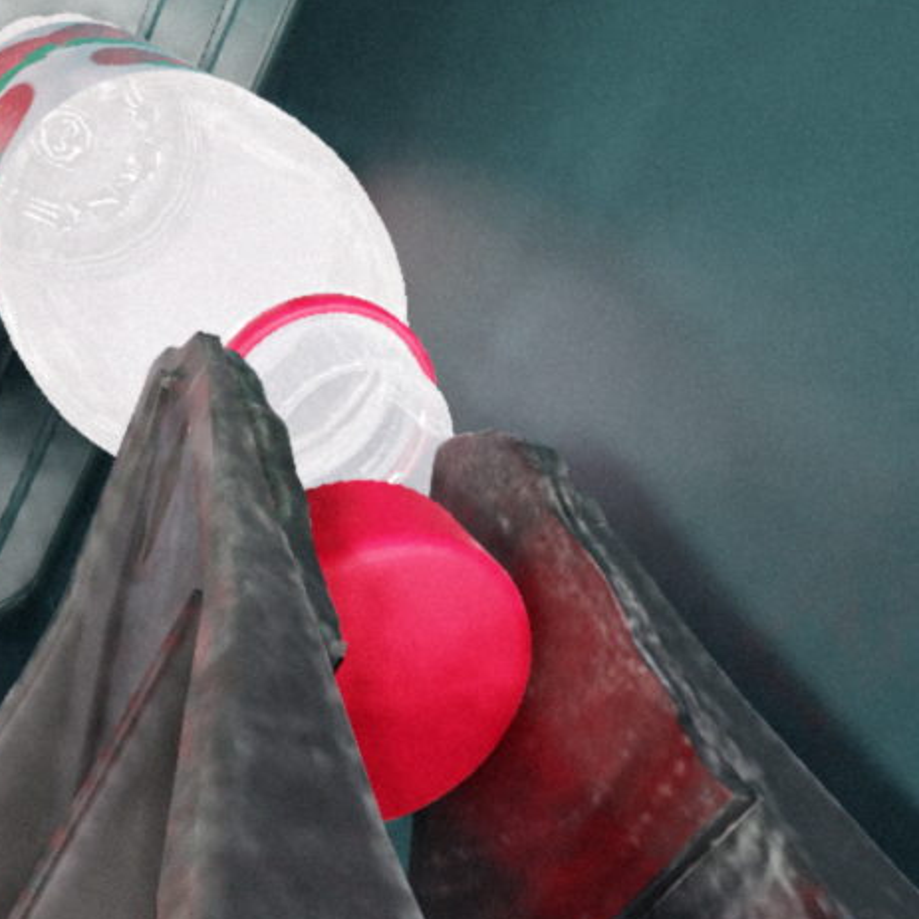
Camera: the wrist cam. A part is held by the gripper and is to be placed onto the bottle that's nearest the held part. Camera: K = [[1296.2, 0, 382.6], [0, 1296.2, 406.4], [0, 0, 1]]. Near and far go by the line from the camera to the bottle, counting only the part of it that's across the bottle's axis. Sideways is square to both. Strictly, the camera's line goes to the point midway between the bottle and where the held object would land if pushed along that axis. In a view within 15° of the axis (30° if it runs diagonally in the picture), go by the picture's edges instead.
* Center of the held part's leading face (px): x=338, y=622
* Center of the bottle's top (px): x=360, y=456
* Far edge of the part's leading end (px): x=417, y=713
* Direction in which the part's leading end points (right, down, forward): [-0.38, -0.33, 0.86]
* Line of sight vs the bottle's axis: 31°

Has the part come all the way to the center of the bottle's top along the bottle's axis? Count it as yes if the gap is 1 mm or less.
No
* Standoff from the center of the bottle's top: 24 mm
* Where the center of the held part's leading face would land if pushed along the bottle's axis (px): x=268, y=522

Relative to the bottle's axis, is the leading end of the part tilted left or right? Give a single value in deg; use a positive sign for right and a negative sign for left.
-1

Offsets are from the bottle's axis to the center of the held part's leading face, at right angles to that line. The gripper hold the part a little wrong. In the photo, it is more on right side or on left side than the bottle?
Left side

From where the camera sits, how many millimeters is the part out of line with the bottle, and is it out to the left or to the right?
13 mm, to the left
